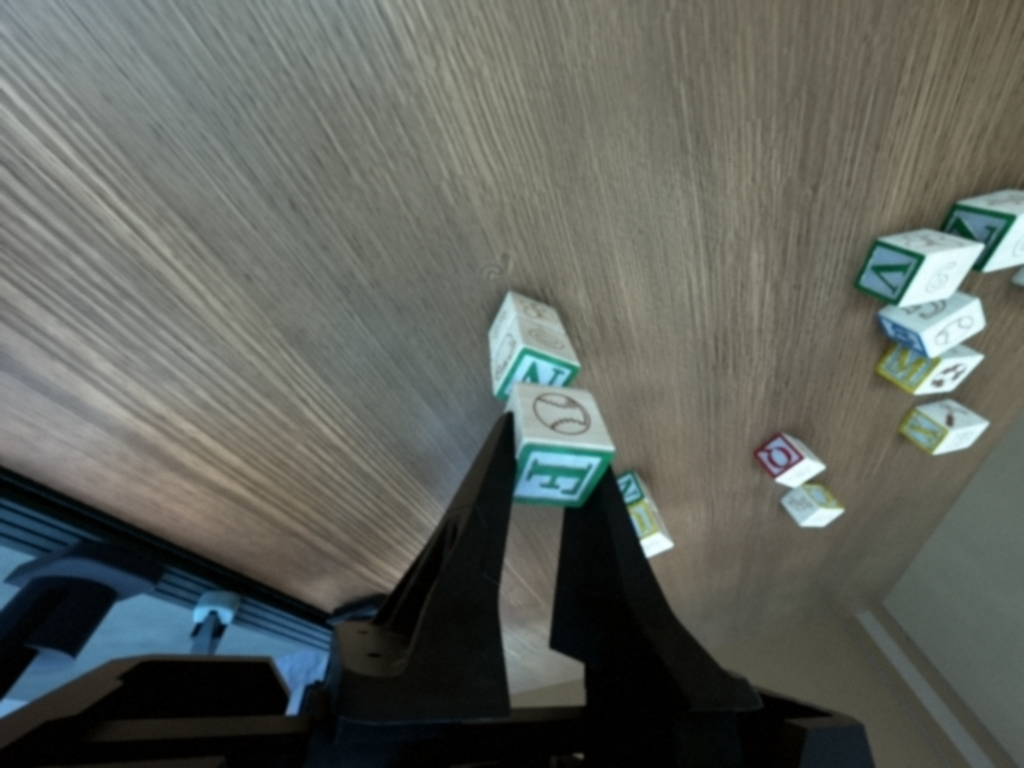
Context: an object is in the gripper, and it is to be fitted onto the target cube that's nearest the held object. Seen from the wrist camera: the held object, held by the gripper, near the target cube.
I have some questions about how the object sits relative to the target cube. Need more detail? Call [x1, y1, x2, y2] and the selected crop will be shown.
[380, 320, 600, 540]
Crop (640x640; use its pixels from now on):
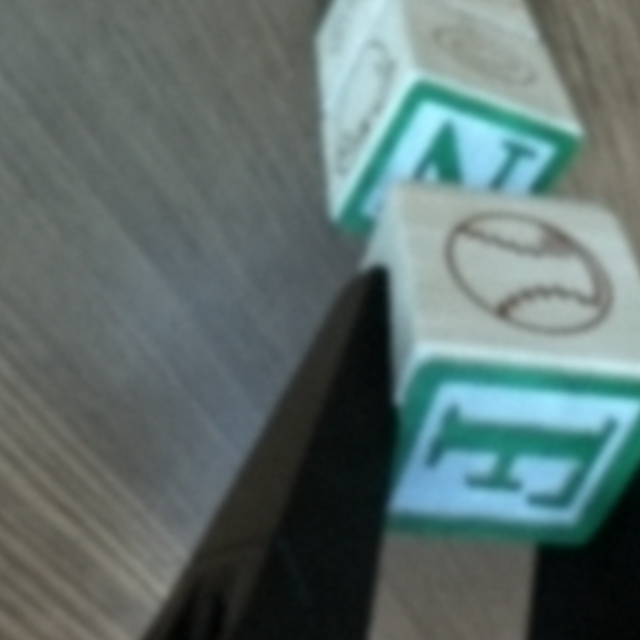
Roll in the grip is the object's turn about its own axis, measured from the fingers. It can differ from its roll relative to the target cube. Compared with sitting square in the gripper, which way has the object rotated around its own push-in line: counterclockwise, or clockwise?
It has rotated counterclockwise, by 12 degrees.
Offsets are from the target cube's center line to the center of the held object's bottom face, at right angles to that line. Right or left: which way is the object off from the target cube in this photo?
It's off to the left.
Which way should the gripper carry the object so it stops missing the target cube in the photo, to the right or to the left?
It should carry it to the right.
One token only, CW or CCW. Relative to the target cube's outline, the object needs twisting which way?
CW
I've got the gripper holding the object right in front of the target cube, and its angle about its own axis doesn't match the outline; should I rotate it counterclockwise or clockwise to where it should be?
Rotate it 11° clockwise.
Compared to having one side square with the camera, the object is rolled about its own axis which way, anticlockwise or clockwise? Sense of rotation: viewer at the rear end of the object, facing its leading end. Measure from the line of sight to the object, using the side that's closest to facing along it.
clockwise
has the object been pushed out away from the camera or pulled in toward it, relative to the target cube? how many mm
pulled in toward the camera, 4.7 mm
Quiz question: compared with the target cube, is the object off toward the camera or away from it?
Toward it
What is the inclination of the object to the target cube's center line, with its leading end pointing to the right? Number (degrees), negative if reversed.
1
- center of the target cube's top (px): [457, 183]
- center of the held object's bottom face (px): [469, 275]
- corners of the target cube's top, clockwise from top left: [415, 78], [585, 138], [492, 272], [332, 225]
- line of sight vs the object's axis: 45 degrees
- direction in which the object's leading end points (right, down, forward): [-0.10, -0.62, 0.78]
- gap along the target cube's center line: 24.9 mm
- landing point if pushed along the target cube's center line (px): [441, 162]
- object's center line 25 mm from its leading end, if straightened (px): [507, 427]
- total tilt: 1 degree
